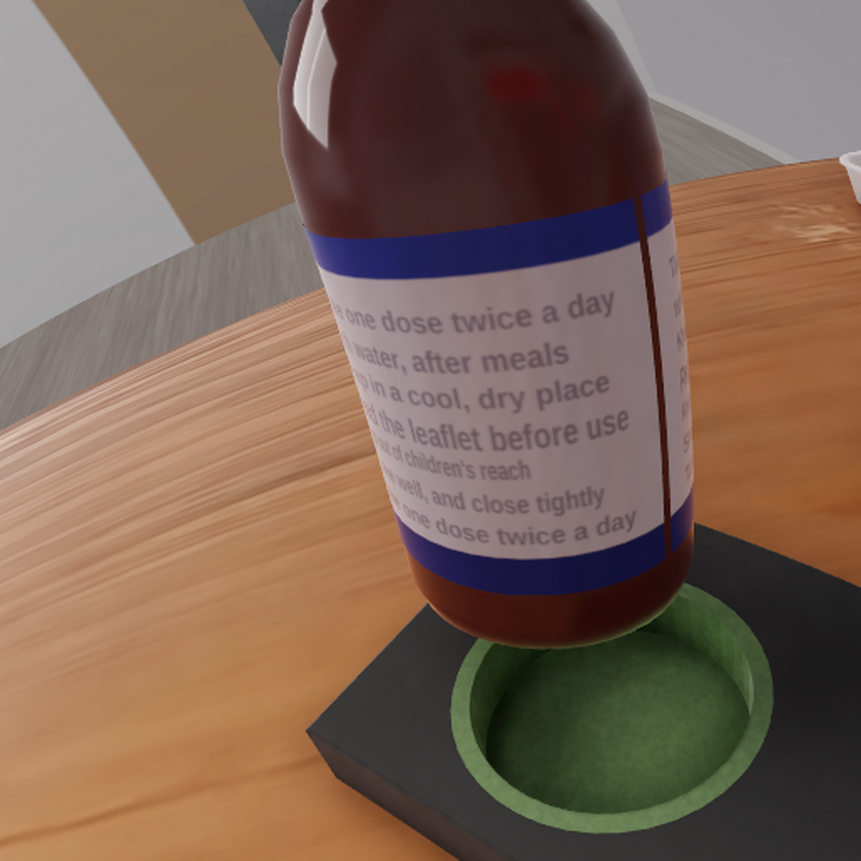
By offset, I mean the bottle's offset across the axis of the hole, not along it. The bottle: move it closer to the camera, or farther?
Closer

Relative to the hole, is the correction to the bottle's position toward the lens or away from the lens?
Toward the lens

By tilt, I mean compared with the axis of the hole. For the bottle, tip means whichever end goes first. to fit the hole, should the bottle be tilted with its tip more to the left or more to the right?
right

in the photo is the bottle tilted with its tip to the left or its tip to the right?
left

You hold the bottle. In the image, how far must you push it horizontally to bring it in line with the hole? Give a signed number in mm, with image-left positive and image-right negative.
-4 mm

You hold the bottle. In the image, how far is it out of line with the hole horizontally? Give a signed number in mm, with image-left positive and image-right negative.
+4 mm

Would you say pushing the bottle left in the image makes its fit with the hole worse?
Yes

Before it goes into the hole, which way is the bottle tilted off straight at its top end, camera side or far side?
Far side
